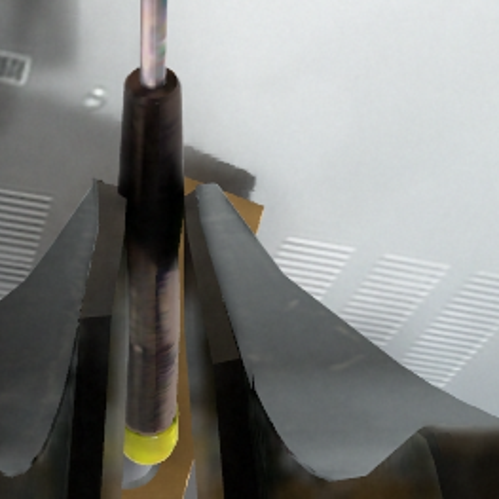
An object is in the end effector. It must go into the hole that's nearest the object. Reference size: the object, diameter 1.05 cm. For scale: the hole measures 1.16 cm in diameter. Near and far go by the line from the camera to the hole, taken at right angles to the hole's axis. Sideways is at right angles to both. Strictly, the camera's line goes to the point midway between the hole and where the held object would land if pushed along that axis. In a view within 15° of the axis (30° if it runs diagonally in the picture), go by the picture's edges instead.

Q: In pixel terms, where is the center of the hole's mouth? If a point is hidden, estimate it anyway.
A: (123, 450)
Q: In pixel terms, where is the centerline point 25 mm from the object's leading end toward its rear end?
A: (148, 363)
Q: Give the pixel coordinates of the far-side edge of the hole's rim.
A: (135, 424)
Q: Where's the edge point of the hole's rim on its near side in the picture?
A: (110, 478)
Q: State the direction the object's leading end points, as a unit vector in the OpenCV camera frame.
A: [0.00, 0.70, 0.71]
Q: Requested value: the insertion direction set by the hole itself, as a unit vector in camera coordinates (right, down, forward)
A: [-0.20, 0.67, 0.72]
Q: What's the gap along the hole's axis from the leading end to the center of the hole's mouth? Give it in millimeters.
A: 9.1 mm
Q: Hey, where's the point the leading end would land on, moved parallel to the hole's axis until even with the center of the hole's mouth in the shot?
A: (136, 464)
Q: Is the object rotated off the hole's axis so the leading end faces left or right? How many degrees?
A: 11.6° right
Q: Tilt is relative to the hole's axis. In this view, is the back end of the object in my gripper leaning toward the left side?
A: Yes
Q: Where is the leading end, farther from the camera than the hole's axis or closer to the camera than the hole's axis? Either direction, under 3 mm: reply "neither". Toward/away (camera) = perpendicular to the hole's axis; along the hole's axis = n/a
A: neither
